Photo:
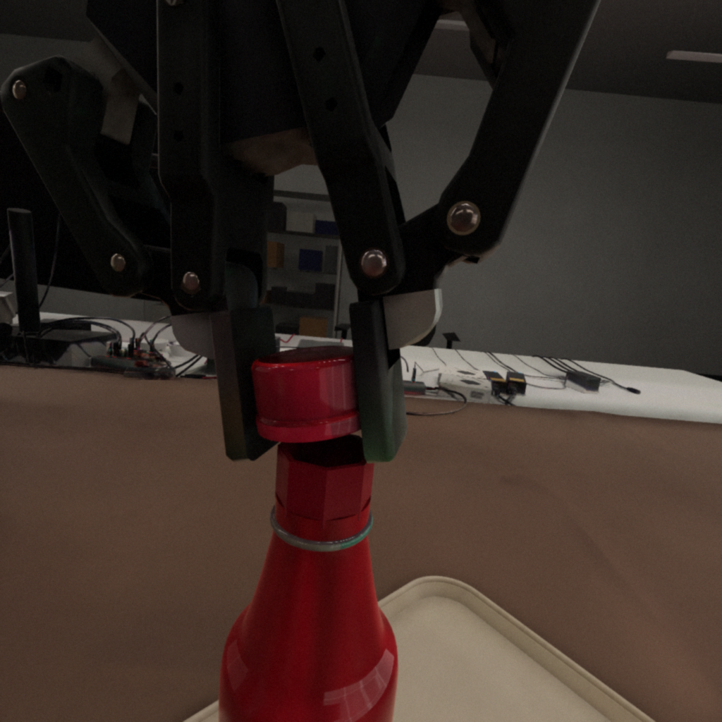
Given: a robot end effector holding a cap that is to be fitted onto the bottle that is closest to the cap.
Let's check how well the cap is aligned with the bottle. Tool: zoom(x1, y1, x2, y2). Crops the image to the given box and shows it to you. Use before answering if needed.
zoom(220, 300, 460, 540)
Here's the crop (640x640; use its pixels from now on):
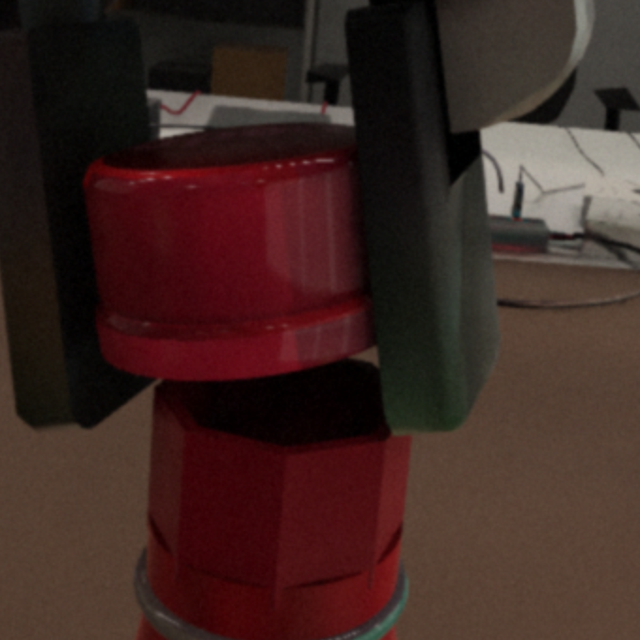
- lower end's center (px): (257, 323)
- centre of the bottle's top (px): (286, 393)
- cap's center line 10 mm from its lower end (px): (246, 221)
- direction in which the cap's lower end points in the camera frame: [0.09, 0.98, 0.17]
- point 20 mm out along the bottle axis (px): (302, 185)
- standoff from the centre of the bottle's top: 5.3 mm
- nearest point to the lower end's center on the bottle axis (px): (290, 339)
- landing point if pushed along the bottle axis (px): (254, 375)
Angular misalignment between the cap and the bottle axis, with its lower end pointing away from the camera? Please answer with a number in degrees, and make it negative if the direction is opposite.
-3
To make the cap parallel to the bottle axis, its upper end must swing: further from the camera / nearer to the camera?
nearer
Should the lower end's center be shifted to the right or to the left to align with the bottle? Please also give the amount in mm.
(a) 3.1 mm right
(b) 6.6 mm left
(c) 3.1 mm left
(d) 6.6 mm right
a
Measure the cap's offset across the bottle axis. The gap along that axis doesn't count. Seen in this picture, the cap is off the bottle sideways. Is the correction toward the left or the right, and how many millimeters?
Toward the right, 3.1 mm
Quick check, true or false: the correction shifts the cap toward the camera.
True
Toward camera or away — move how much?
3.6 mm toward the camera.
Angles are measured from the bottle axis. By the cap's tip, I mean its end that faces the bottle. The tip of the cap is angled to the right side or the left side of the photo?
It is angled to the right side.
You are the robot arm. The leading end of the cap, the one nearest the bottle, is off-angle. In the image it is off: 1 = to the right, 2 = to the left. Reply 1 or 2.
1
